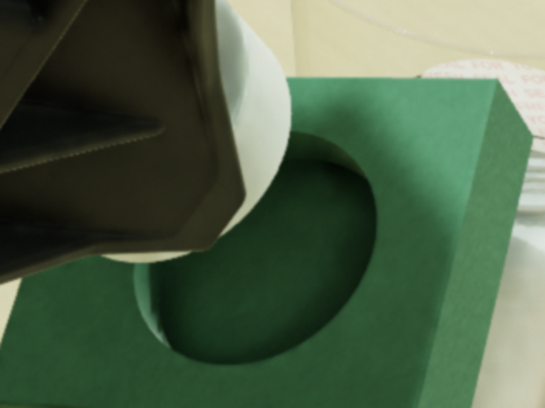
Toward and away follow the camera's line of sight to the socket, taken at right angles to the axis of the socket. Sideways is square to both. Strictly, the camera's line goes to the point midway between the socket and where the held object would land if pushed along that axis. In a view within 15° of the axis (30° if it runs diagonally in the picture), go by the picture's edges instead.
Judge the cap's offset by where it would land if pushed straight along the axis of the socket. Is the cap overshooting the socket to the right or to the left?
right
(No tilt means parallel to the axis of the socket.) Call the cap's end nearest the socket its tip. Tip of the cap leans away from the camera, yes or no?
Yes
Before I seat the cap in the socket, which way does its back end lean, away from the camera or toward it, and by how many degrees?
Toward the camera, by 4 degrees.
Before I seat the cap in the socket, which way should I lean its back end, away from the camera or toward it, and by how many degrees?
Away from the camera, by 4 degrees.
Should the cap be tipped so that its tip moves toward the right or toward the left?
Its tip should move toward the left.
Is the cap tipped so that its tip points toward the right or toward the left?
Its tip points toward the right.
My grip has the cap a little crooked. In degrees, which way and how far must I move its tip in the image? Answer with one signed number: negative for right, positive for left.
2°
